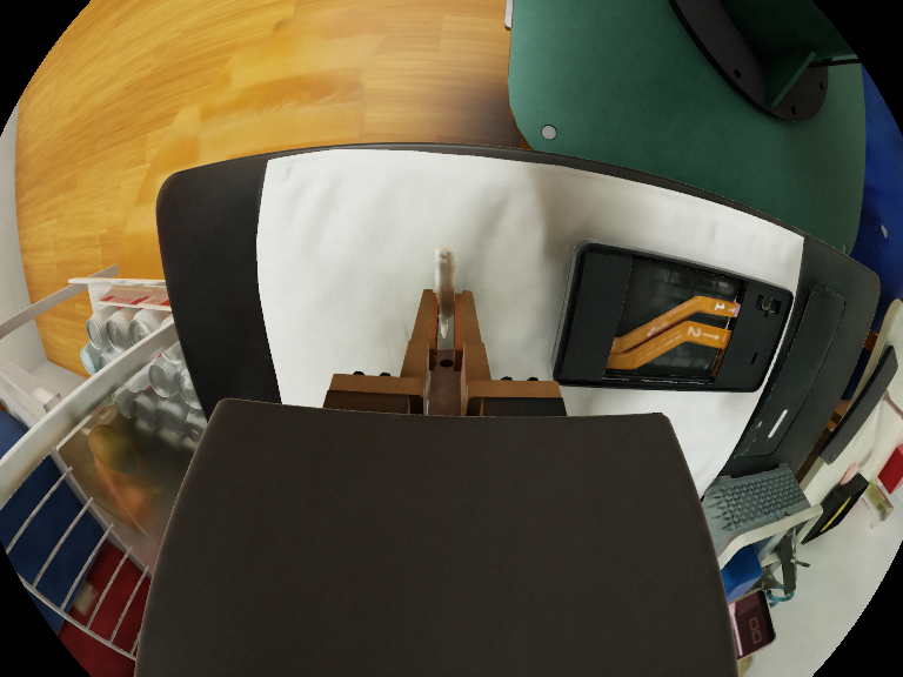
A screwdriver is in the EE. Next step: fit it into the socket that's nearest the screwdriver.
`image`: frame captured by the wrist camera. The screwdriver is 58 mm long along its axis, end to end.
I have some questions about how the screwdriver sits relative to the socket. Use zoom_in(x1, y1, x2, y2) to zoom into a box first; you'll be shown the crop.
zoom_in(360, 280, 480, 400)
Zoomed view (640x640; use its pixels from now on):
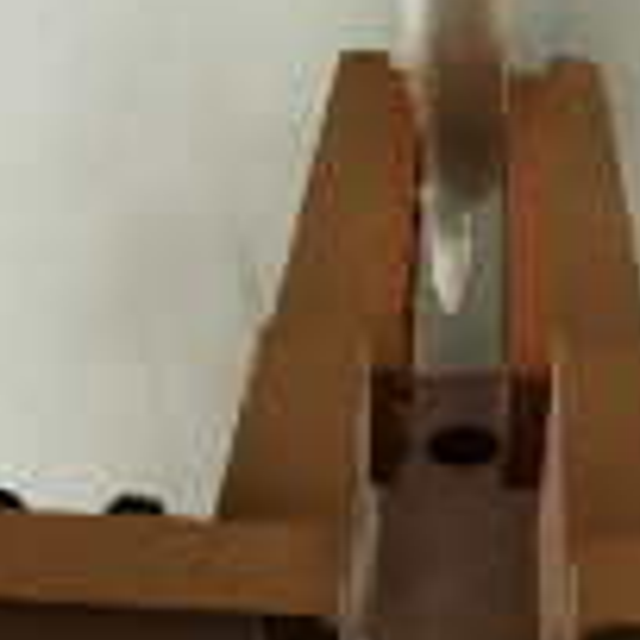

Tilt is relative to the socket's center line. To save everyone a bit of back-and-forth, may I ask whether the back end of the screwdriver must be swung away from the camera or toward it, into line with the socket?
Away

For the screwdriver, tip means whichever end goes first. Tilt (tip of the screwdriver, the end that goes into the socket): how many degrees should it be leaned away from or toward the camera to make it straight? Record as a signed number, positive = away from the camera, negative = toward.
-7°

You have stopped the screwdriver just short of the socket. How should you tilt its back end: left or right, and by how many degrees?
Left, 6°

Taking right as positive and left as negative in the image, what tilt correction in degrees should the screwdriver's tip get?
6°

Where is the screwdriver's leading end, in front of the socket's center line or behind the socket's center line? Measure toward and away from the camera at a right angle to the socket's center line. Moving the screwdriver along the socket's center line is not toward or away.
Behind
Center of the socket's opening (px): (462, 446)
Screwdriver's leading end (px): (450, 309)
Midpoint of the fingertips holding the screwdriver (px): (466, 125)
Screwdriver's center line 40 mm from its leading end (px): (454, 10)
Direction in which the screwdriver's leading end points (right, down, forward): [-0.02, 0.56, 0.83]
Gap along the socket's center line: 9.1 mm
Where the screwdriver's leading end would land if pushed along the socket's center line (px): (461, 369)
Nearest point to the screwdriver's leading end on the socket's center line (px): (450, 387)
